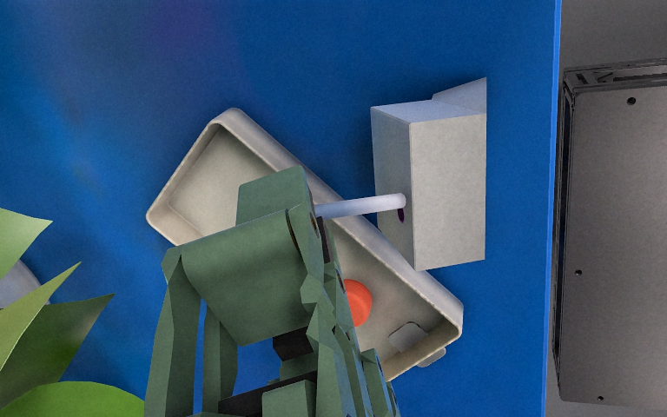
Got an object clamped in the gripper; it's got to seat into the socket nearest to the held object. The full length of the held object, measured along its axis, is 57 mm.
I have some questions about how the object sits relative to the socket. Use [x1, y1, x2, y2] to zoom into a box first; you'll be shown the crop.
[340, 170, 440, 270]
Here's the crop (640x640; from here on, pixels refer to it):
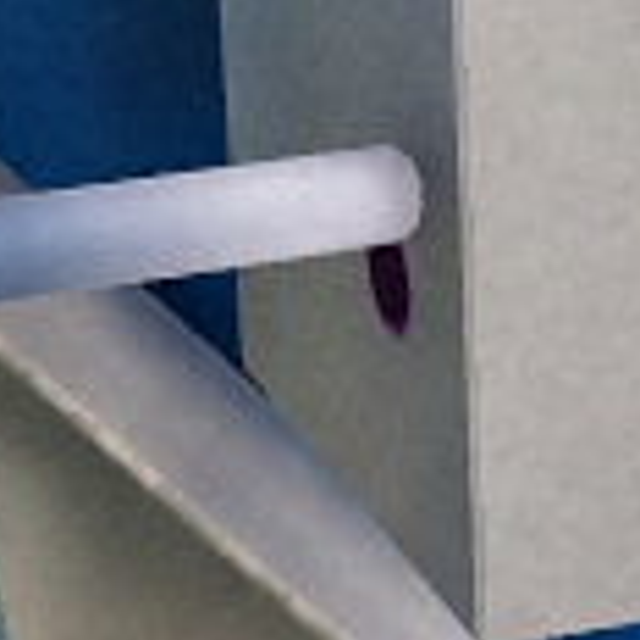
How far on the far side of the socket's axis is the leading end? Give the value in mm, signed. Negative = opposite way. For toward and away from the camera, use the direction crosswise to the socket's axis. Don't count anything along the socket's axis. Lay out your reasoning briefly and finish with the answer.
Leading end at [405, 192], socket at [387, 273]
Gap along the axis ≈ 1.0 mm
Pushed straight in, it lands at [421, 189]
Its miss has a component of 45.6 px closer to the camera
Scale that way ≈ 4.77 px/mm
Offset = 45.6 / 4.77 = 9.6 mm
Final answer: -9.6
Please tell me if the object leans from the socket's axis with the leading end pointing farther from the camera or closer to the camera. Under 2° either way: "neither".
farther
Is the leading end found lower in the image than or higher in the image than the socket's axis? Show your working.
Leading end at [405, 192], socket at [387, 273]
Gap along the axis ≈ 1.0 mm
Pushed straight in, it lands at [421, 189]
Its miss has a component of 77.2 px up in the image
Scale that way ≈ 15.89 px/mm
Offset = 77.2 / 15.89 = 4.9 mm
Final answer: higher
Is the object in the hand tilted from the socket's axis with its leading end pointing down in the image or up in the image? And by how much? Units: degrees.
down, 1°
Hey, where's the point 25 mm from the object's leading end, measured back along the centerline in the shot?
[35, 239]
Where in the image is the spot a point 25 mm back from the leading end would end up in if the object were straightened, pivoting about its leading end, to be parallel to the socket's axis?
[13, 252]
